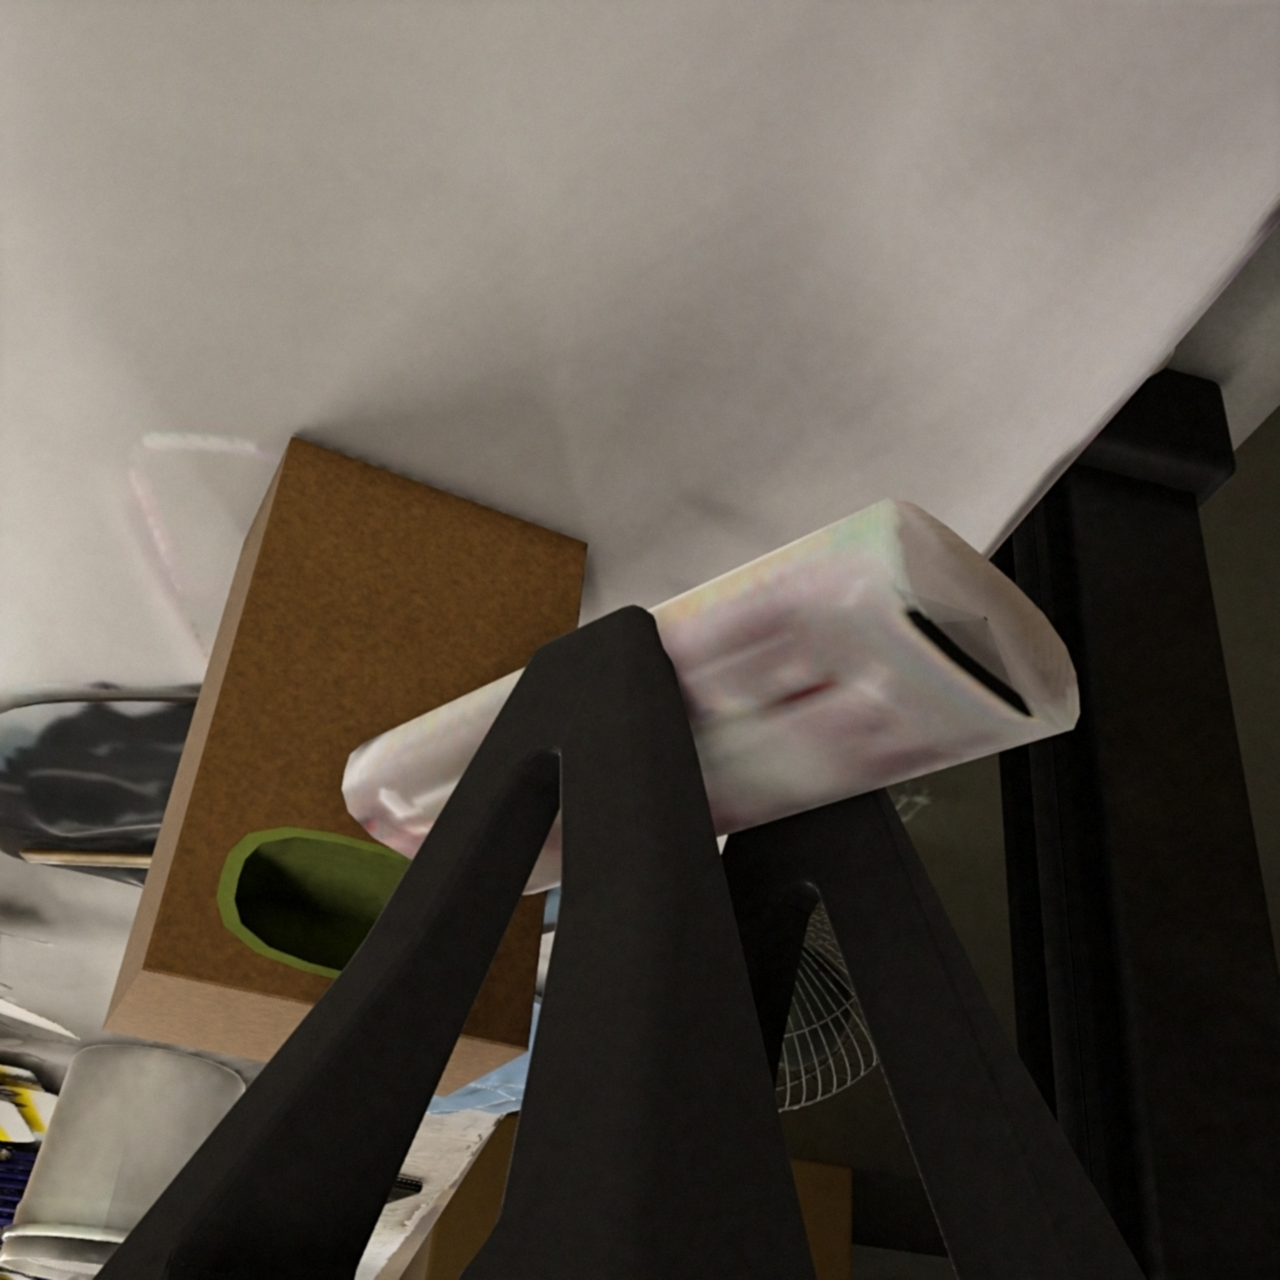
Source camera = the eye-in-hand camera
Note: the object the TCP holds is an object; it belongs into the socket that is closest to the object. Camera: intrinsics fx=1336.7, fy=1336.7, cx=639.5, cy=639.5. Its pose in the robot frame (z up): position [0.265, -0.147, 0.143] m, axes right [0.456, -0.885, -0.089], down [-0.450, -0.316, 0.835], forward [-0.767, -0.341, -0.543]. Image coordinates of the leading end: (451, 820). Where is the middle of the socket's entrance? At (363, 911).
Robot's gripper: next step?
Tilt the object's back end 18 deg left and 2 deg up in the image, pivoting on its leading end. Then push it straight in.
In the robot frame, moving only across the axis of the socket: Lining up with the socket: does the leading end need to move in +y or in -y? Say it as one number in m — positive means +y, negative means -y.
0.000
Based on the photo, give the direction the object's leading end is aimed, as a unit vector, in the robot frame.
[-0.95, 0.31, -0.01]
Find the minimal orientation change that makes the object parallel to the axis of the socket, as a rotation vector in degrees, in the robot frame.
[0, 1, 18]
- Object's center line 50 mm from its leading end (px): (776, 697)
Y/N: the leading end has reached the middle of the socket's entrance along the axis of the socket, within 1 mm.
No
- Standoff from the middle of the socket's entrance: 0.036 m
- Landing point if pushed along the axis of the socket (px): (360, 911)
